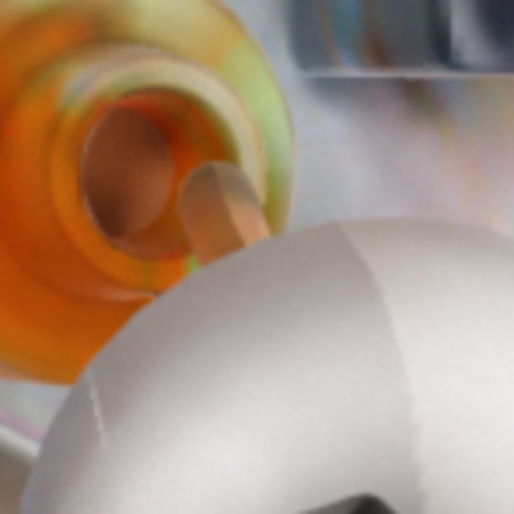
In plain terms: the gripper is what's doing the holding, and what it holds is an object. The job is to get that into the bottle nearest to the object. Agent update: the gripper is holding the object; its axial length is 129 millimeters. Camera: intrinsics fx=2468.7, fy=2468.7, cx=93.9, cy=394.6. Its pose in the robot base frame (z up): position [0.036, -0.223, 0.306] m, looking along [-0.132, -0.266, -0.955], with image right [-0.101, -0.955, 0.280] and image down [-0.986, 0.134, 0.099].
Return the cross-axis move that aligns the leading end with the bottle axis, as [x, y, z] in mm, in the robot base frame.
[2.3, 2.4, 0.0]

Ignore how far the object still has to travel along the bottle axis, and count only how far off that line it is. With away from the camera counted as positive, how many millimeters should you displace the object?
-2.7 mm

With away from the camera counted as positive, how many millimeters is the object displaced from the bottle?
2.7 mm

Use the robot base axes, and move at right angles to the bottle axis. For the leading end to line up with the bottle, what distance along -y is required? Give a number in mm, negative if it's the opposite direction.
-2.4

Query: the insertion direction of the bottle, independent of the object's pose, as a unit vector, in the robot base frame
[0.00, 0.00, -1.00]

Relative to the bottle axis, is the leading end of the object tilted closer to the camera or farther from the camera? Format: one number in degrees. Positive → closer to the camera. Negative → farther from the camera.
-13

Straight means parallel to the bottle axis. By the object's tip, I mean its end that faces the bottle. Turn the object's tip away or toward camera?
toward

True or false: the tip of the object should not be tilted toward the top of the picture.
True

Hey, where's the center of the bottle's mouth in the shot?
(161, 174)

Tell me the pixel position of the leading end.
(215, 198)

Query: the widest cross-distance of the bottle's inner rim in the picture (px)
169 px

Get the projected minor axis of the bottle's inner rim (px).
155 px

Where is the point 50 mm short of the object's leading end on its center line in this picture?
(286, 343)

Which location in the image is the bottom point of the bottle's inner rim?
(156, 258)

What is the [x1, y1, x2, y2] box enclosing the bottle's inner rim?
[82, 89, 238, 258]

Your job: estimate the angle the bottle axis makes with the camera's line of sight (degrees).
18°

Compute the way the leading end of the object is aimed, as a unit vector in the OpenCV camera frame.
[-0.05, -0.27, 0.96]

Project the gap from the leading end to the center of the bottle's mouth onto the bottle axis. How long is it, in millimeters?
7.0 mm

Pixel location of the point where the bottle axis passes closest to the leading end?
(186, 175)

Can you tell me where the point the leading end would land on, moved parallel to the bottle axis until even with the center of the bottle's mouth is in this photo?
(189, 196)

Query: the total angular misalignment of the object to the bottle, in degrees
17°

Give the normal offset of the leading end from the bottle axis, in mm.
3.3 mm
